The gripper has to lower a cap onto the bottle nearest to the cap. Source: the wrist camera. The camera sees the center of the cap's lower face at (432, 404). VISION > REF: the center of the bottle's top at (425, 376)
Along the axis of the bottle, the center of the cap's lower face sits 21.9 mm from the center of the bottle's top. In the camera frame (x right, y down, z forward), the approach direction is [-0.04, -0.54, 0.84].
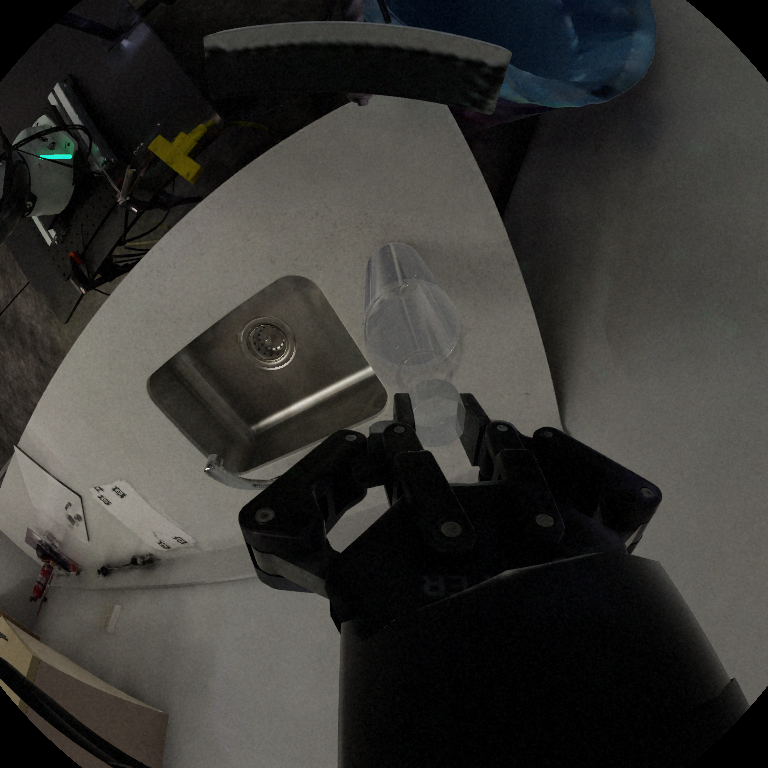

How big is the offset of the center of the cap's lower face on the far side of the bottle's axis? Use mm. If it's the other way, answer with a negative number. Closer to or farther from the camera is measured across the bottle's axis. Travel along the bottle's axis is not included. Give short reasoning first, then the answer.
Leading end at (432, 404), bottle at (425, 376)
Gap along the axis ≈ 21.9 mm
Pushed straight on, it lands at (426, 381)
Its miss has a component of 5.1 px to the far side
Scale that way ≈ 1.48 px/mm
Offset = 5.1 / 1.48 = 3.4 mm
Final answer: 3.4
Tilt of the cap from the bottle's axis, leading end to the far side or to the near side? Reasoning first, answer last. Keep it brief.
Leading end at (432, 404)
10 mm back along its center line: (435, 415)
If it were straight, that would be at (435, 416)
The difference has a component of 0.9 px to the near side
At about 1.57 px/mm, that's 0.9 / 1.57 = 0.6 mm
Its tail end leans asin(0.6 / 10) = 3° that way, so its leading end points to the far side
Final answer: Far side
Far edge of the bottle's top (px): (431, 399)
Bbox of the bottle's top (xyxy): [396, 350, 453, 400]
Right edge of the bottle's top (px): (453, 368)
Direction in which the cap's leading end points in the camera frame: [-0.01, -0.49, 0.87]
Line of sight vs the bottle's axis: 33 degrees
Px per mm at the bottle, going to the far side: 1.5
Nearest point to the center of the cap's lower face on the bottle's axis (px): (431, 398)
